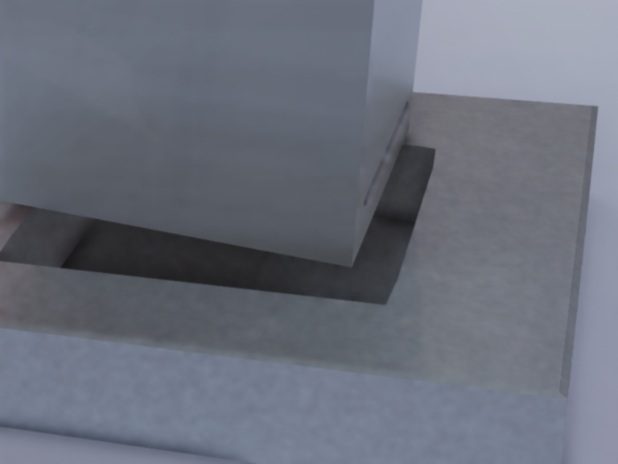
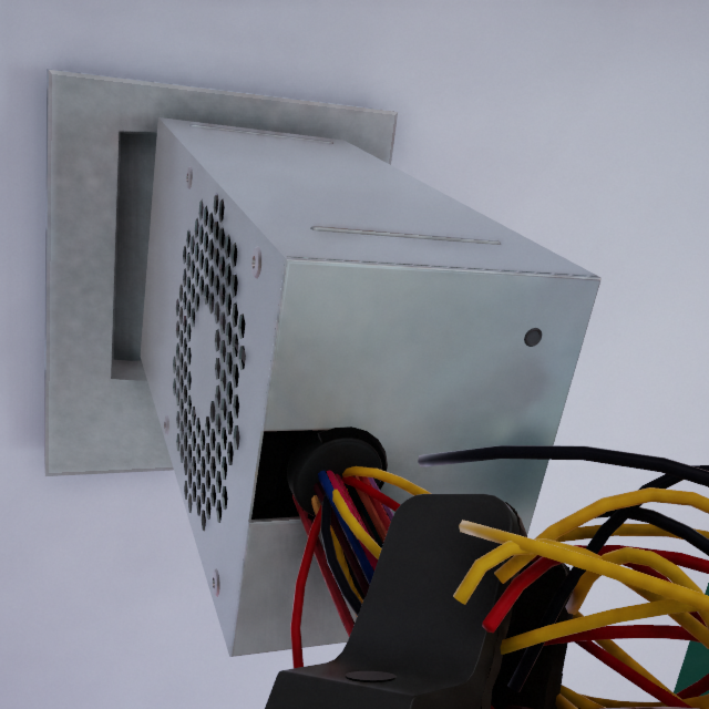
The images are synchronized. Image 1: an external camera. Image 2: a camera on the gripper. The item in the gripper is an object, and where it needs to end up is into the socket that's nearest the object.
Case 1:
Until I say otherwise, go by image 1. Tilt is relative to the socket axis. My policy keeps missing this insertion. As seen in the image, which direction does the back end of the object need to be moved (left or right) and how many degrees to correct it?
Left, 4.7 degrees

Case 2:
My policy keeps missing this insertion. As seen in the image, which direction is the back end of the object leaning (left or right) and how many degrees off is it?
Right, 4.7 degrees

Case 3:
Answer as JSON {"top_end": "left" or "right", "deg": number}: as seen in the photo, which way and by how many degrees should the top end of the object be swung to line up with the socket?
{"top_end": "left", "deg": 4.7}

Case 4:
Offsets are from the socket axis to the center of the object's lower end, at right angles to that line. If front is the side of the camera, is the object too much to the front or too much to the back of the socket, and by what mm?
Too much to the back, 10.5 mm.

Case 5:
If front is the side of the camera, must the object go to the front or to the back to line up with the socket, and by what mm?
To the front, 10.5 mm.

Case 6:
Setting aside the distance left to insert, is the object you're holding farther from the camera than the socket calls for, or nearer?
Farther

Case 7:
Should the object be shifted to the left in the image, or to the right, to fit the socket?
It should be shifted to the right.

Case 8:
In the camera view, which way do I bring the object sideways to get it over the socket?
To the right
